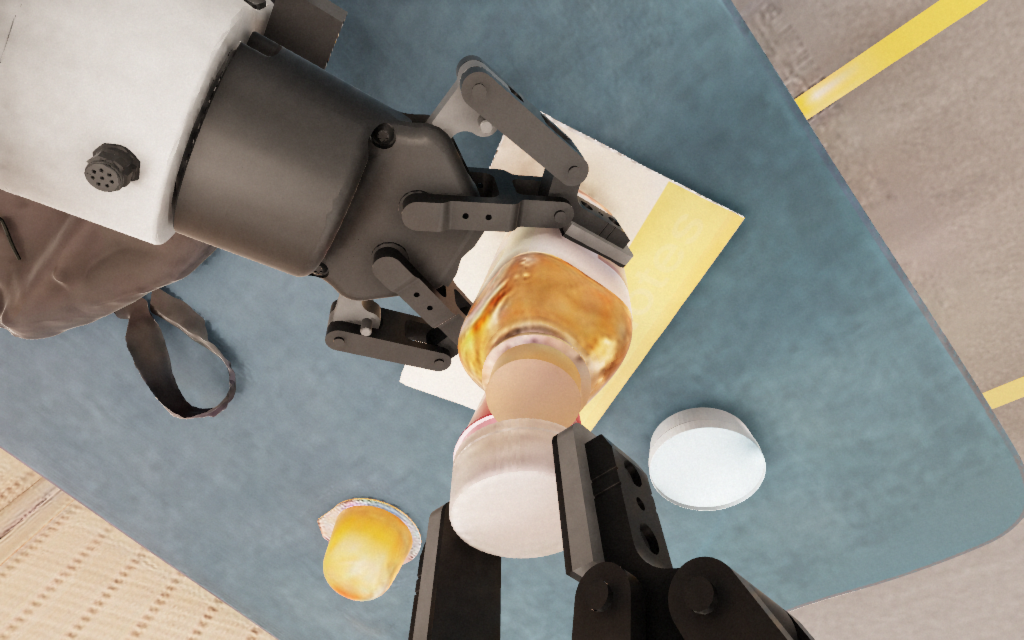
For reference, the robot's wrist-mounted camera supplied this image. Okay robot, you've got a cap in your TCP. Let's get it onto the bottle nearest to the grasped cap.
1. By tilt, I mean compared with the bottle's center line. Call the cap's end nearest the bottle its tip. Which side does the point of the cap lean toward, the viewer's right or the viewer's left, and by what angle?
The viewer's left, 10°
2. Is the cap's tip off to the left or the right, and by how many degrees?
The left, 10°
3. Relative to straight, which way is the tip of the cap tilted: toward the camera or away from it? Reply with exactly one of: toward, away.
toward
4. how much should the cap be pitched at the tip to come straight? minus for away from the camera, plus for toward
-7°
